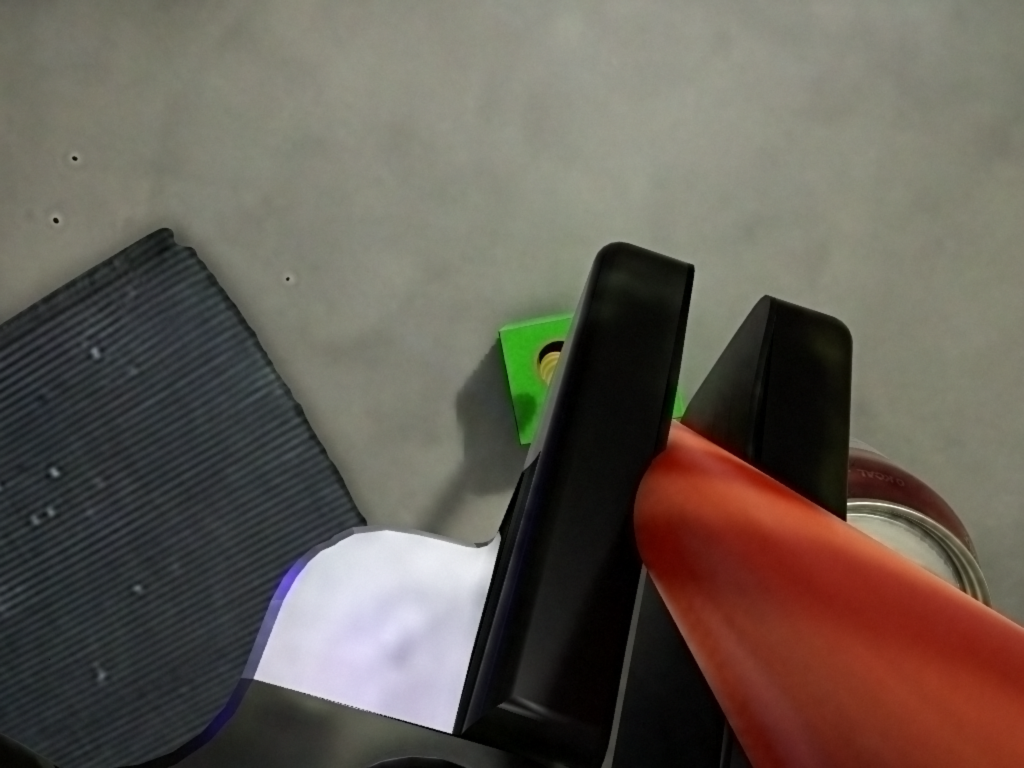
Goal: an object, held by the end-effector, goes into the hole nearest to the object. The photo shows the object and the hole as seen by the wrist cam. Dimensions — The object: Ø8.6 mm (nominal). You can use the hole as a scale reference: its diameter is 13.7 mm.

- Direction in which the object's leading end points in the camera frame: [0.00, -0.07, 1.00]
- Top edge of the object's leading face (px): (555, 351)
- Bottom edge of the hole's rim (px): (559, 386)
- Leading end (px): (555, 367)
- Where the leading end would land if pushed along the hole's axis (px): (556, 359)
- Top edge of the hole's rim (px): (559, 340)
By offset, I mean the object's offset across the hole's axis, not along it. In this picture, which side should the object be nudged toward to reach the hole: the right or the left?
It should be nudged toward the right.
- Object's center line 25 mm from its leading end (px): (560, 372)
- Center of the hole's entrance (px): (559, 363)
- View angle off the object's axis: 4°
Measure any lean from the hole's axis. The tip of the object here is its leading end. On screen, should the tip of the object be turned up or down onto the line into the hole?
up
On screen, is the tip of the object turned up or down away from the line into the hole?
down
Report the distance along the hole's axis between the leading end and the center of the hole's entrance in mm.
Hard to tell when looking along the axis: probably 6 to 33 mm. A side view would help.
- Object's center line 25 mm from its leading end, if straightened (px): (554, 378)
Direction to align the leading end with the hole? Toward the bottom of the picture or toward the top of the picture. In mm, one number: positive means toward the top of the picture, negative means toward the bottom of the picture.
-1
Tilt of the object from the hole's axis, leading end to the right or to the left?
Left
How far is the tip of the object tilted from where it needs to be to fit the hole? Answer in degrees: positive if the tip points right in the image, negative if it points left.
-4°
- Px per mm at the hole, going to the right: 3.3
